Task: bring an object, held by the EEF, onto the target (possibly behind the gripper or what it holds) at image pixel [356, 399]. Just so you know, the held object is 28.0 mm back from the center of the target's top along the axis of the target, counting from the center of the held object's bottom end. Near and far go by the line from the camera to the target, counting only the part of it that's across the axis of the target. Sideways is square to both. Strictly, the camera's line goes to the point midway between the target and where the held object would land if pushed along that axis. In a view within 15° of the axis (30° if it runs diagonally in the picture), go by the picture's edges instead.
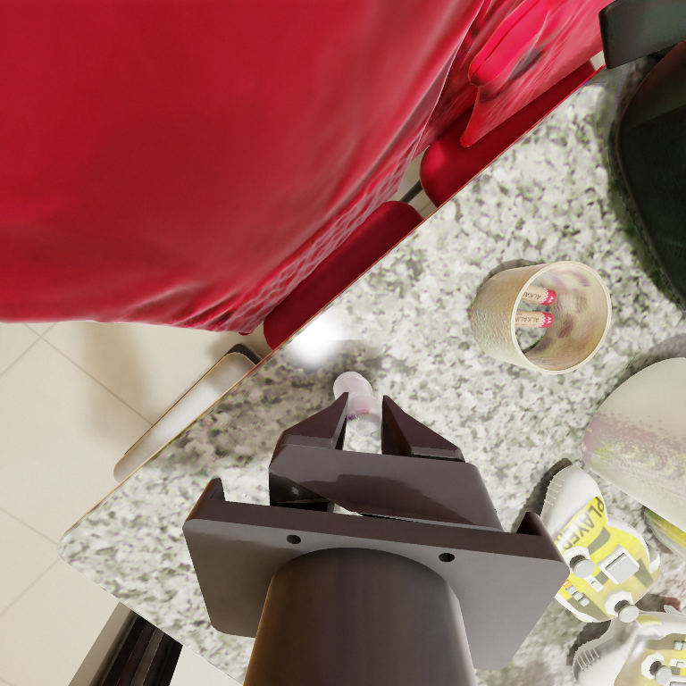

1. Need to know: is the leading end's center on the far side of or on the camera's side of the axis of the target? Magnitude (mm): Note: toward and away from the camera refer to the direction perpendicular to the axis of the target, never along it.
Camera's side, 4.6 mm
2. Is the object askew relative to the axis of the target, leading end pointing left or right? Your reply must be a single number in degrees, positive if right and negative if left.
25
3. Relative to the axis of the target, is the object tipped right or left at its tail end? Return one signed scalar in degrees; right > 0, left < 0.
-25
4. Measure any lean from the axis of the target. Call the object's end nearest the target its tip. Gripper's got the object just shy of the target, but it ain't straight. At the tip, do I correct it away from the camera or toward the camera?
Away
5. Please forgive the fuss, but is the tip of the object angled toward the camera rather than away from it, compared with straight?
Yes
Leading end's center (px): (364, 406)
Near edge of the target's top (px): (350, 389)
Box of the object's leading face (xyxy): [346, 393, 382, 417]
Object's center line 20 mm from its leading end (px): (363, 432)
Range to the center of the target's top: 21.5 cm
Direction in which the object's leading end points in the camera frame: [0.08, -0.60, 0.80]
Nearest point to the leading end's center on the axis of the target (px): (364, 413)
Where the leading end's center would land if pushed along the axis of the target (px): (356, 392)
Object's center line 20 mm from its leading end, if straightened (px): (372, 418)
